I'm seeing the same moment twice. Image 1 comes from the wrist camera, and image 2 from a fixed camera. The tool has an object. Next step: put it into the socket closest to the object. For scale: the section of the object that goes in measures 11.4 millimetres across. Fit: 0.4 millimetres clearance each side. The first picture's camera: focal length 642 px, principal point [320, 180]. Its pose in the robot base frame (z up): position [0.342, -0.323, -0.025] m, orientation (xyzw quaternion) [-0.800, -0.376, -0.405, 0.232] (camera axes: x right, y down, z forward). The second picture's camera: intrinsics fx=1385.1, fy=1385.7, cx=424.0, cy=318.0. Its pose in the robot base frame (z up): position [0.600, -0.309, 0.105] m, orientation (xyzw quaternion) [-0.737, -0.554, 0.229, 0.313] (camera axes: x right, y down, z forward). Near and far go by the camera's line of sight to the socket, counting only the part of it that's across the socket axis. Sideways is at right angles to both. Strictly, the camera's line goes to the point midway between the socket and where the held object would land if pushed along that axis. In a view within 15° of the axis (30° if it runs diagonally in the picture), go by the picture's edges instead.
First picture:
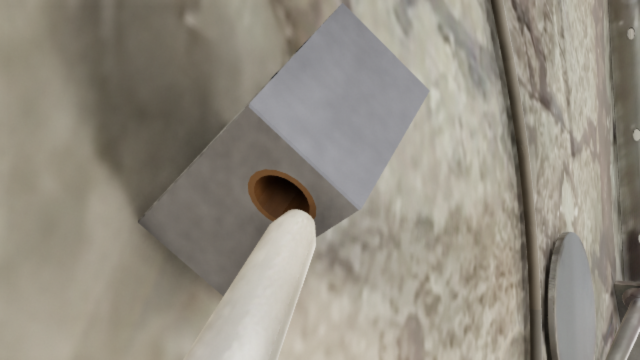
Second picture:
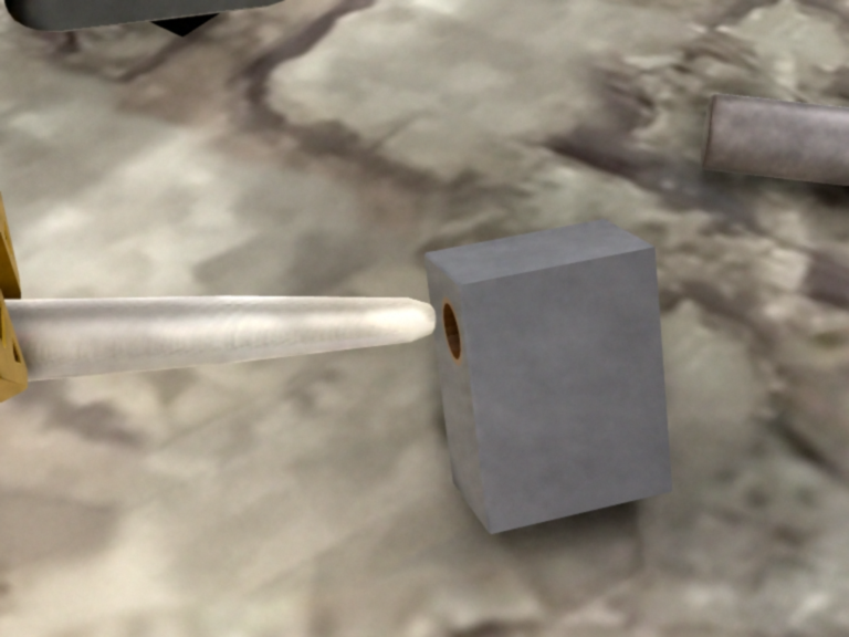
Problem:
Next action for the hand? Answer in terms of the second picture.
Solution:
Swing the object's tail end 8° down in the image and 6° away from the camera, pivoting on its leading end. Move the object 3 mm down in the image and 6 mm away from the camera. Then guide it straight in.

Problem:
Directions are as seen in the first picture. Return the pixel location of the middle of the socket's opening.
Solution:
[281, 199]

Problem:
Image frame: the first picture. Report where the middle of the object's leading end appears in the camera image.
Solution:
[300, 220]

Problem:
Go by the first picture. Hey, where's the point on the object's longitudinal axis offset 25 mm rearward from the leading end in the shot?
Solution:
[252, 318]

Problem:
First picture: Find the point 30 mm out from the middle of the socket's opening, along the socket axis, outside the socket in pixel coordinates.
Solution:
[198, 314]

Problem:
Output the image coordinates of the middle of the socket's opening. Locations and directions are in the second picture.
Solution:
[451, 331]

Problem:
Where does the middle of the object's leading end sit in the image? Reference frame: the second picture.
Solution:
[432, 318]

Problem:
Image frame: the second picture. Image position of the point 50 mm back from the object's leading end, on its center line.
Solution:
[191, 329]

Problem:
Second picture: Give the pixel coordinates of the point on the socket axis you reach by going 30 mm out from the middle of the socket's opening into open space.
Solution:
[314, 359]

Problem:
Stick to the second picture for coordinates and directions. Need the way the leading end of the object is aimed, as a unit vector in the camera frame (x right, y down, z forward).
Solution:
[0.95, -0.04, 0.31]

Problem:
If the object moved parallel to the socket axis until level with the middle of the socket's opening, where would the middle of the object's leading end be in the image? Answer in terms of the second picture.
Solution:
[454, 314]

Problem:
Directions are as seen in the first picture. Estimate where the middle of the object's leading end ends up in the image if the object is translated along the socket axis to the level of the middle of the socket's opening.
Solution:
[311, 204]

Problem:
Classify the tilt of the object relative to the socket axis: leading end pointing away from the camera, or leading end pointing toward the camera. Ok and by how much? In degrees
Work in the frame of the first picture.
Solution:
away, 9°
